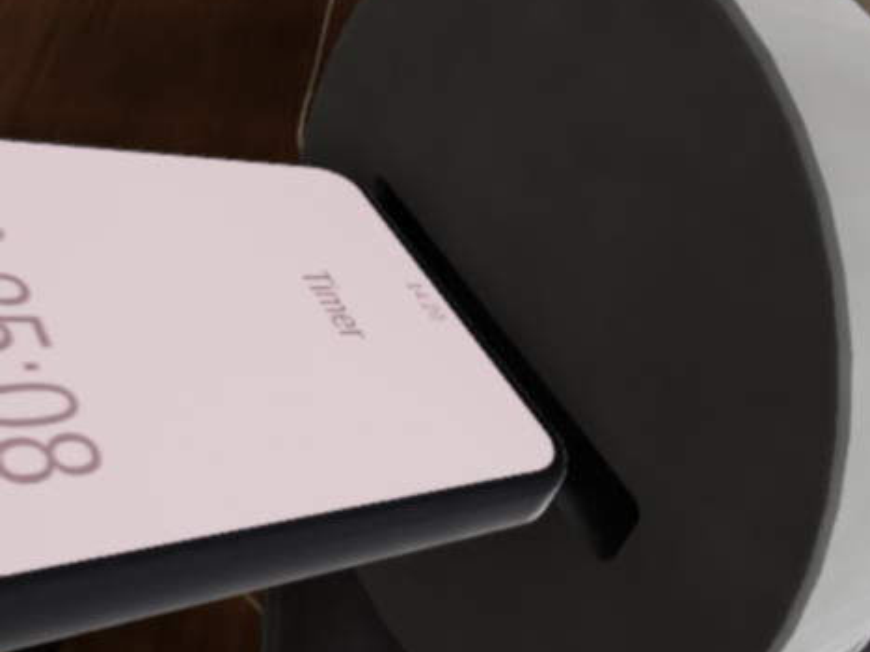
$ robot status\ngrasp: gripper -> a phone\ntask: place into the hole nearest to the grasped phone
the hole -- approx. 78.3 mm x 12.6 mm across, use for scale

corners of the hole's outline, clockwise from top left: (376, 169), (645, 511), (605, 569), (357, 229)
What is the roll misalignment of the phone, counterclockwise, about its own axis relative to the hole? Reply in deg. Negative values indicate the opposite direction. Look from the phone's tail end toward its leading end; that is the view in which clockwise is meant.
+1
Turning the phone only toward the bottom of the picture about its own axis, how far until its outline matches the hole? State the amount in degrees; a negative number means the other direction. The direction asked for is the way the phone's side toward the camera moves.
+1
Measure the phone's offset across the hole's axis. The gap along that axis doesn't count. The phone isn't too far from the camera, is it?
Yes, it is.
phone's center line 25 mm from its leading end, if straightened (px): (300, 337)
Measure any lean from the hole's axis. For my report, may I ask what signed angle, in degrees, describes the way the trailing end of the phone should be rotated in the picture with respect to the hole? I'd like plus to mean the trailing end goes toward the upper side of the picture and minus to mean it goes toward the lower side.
-2°
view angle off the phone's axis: 54 deg
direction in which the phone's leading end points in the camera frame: [0.70, -0.09, 0.71]
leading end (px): (449, 323)
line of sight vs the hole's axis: 54 deg
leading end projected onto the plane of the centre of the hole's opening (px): (456, 322)
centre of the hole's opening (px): (479, 349)
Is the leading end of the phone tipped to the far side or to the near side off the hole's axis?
far side
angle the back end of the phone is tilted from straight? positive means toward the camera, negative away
+2°
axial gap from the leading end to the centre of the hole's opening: 1.4 mm
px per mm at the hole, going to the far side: 3.9
